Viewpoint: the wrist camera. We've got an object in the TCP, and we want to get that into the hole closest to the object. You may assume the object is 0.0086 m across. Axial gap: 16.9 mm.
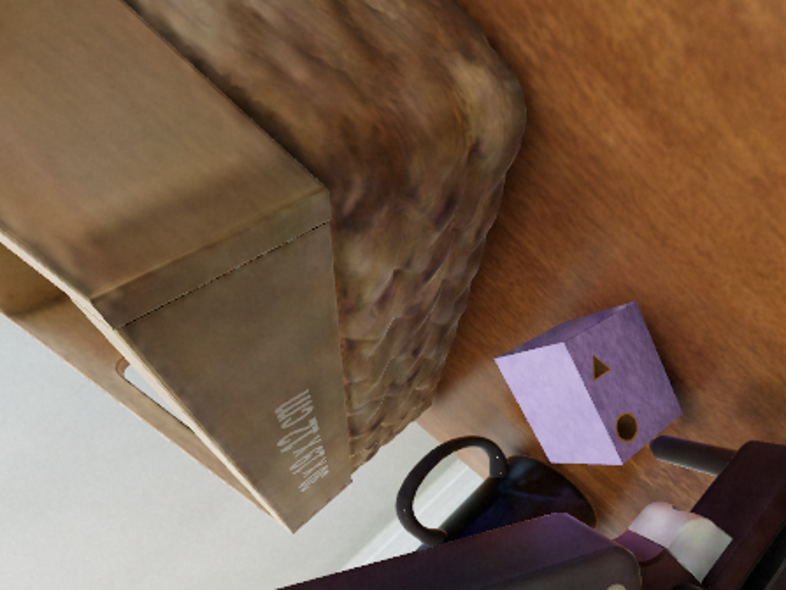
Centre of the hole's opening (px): (626, 427)
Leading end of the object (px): (655, 446)
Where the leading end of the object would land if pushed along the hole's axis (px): (623, 446)
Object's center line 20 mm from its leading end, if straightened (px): (699, 445)

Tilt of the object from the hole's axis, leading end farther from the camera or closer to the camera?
Farther

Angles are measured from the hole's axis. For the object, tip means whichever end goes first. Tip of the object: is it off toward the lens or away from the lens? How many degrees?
Away from the lens, 13°

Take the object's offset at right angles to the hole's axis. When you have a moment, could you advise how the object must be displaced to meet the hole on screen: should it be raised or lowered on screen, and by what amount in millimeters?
Raised, 6.9 mm

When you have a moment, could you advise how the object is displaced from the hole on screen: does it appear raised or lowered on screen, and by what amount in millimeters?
Lowered, 6.9 mm

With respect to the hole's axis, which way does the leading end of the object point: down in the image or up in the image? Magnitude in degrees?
7° up

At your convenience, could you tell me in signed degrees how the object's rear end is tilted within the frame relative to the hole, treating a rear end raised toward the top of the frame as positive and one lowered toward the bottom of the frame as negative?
-7°
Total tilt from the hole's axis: 15°
